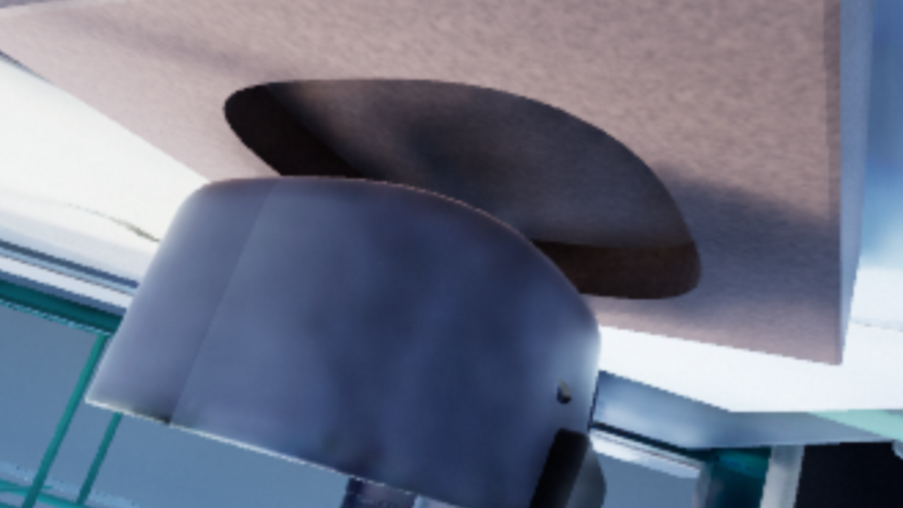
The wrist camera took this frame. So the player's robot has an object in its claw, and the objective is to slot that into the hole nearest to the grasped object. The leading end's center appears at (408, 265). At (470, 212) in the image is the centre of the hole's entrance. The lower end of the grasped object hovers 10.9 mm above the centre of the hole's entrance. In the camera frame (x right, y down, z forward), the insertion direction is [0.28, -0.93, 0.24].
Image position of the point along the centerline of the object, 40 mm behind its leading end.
(347, 454)
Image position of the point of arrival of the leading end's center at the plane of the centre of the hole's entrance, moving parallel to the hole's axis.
(424, 218)
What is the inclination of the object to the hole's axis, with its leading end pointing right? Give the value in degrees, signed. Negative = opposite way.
-1
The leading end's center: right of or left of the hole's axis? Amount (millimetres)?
left, 9 mm
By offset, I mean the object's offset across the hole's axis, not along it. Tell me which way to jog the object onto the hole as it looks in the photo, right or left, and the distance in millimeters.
Right, 9 millimeters
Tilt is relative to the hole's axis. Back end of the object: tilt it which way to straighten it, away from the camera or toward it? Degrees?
Away from the camera, 4°
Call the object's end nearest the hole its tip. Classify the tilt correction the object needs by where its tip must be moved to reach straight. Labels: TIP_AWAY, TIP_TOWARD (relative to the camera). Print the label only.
TIP_TOWARD
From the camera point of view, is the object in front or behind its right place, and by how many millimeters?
Behind, 13 mm
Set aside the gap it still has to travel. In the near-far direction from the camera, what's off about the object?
It's too far from the camera.
